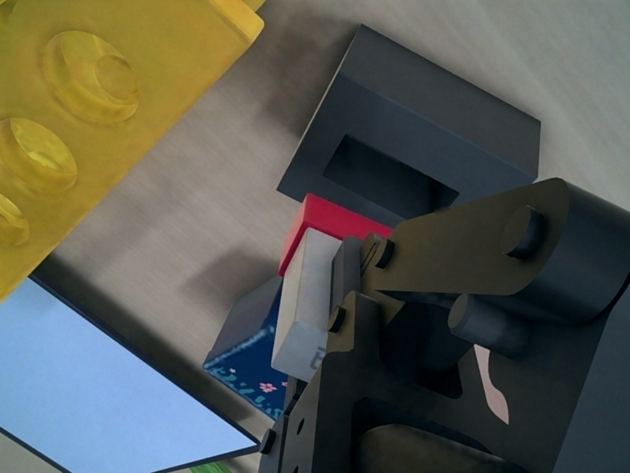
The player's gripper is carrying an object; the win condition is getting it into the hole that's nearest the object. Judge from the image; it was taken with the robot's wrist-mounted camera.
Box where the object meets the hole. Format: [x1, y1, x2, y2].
[260, 80, 520, 340]
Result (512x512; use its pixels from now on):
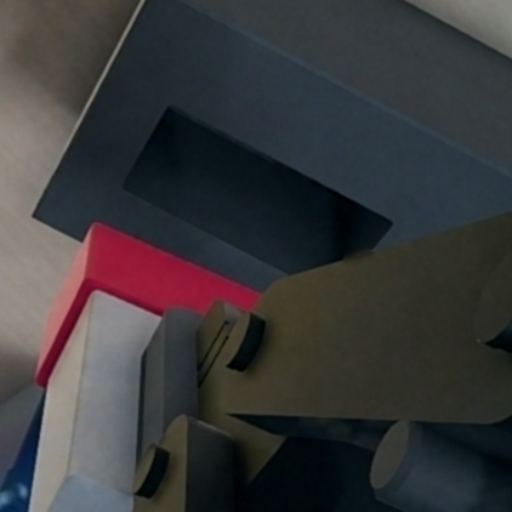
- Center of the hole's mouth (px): (254, 204)
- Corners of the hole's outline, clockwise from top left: (169, 103), (395, 222), (333, 298), (120, 187)
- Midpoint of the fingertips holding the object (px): (196, 453)
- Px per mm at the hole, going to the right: 6.3
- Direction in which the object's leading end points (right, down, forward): [0.04, -0.41, 0.91]
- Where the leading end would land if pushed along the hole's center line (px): (222, 210)
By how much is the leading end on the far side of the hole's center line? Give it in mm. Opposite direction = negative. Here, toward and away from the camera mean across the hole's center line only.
3.2
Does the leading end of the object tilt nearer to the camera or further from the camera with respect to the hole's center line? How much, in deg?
Further, 21°
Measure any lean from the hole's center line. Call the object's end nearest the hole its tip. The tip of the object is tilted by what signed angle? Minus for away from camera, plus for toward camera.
-21°
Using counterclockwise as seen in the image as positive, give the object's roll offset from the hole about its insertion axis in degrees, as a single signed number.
2
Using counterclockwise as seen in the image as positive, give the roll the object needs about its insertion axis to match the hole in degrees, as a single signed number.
-2
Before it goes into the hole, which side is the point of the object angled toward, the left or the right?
It's angled toward the left.
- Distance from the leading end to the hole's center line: 5.6 mm
